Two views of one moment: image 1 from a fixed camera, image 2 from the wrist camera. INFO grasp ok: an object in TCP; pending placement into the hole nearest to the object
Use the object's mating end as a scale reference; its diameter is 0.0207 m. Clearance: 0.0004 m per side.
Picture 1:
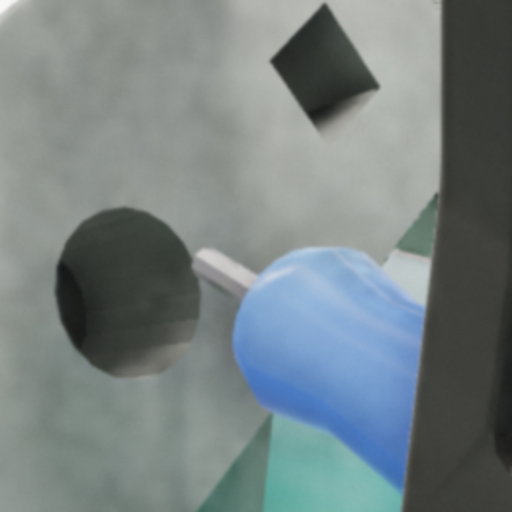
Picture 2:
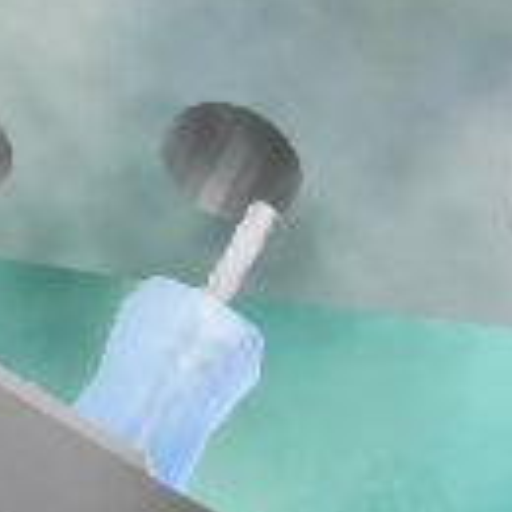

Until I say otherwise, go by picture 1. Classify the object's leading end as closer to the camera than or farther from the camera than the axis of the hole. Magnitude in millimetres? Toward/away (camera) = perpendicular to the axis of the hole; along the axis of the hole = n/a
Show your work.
Picture 1: leading end at (204, 262), hole at (131, 293)
Picture 2: leading end at (265, 208), hole at (230, 164)
Let g be the gap along the axis, d the offset away from picture 1's camera, and s the offset downward in picture 1
s ≈ -1.9 mm
In picture 1 it looks 9.5 mm out along the axis: 0.57 g + 0.82 d + 0.01 s = 9.5
In picture 2 it looks 7.2 mm across the axis (right is positive): 1.0 d = 7.2
Solving: g = 6.3 mm, d = 7.2 mm
=> Farther, 7.2 mm

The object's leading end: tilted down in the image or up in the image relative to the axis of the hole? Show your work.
Leading end at (204, 262)
30 mm back along its center line: (375, 369)
If it were straight, that would be at (378, 223)
The difference has a component of 143.3 px down in the image
At about 9.46 px/mm, that's 143.3 / 9.46 = 15.1 mm
Its tail end leans asin(15.1 / 30) = 30° that way, so its leading end points up in the image
=> Up
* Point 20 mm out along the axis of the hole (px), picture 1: (232, 272)
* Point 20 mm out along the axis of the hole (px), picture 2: (179, 256)
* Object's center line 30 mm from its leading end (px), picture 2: (155, 399)
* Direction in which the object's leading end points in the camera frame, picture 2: [0.50, -0.83, 0.25]
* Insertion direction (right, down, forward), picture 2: [0.39, -0.59, 0.70]
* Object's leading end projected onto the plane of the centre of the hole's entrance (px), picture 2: (279, 180)
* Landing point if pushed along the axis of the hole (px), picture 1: (173, 268)
